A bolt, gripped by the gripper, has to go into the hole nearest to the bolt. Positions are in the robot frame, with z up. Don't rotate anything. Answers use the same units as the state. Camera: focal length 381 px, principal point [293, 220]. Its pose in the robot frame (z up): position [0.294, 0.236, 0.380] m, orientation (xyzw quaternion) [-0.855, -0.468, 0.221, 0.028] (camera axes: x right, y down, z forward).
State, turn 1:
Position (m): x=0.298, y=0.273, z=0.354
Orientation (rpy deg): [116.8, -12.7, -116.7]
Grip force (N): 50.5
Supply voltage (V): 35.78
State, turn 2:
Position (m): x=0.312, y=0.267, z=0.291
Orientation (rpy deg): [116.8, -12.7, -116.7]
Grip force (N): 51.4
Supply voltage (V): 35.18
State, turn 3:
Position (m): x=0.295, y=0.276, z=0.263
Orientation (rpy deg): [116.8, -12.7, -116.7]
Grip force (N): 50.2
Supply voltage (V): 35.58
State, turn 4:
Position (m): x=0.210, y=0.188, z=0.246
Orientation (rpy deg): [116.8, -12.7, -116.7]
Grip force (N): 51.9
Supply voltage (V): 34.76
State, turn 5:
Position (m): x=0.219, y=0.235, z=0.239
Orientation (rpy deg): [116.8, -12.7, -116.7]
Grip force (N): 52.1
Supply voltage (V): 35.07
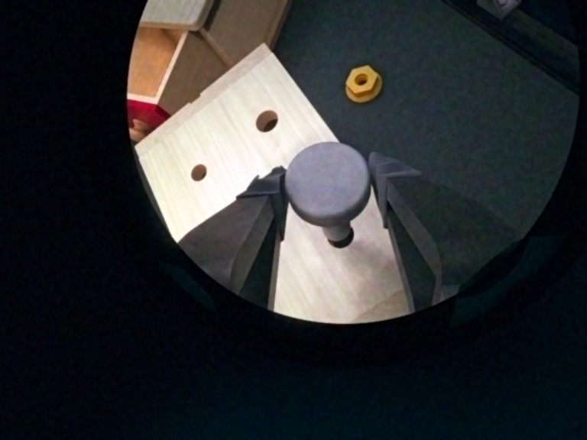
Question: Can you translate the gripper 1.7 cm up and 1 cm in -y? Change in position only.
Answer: x=0.000, y=-0.010, z=0.017
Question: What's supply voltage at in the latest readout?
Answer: 35.07 V
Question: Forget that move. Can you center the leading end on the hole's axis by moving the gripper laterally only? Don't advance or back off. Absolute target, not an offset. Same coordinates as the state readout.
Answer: x=0.217, y=0.233, z=0.239
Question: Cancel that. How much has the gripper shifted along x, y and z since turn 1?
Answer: x=-0.079, y=-0.038, z=-0.115
